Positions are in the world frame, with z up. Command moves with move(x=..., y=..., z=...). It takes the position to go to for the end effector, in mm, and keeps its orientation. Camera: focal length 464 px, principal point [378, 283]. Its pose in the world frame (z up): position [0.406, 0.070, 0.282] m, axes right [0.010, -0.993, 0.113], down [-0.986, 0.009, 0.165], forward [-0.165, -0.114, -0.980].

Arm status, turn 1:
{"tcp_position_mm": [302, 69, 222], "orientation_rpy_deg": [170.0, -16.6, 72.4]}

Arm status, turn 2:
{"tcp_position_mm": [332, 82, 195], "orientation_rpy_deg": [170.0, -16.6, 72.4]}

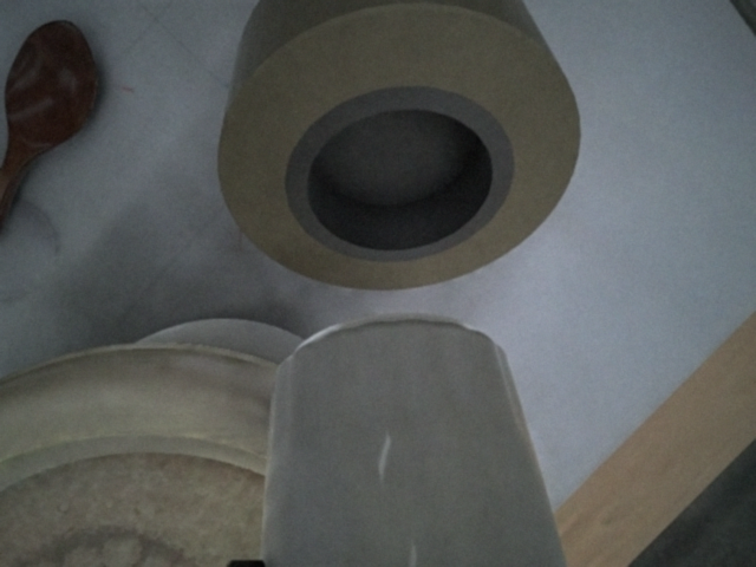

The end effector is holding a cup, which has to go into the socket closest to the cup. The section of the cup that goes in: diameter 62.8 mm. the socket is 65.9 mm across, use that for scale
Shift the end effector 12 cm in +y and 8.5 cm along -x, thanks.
move(x=247, y=202, z=195)
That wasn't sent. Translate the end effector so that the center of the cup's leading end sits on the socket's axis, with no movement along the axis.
move(x=333, y=72, z=196)
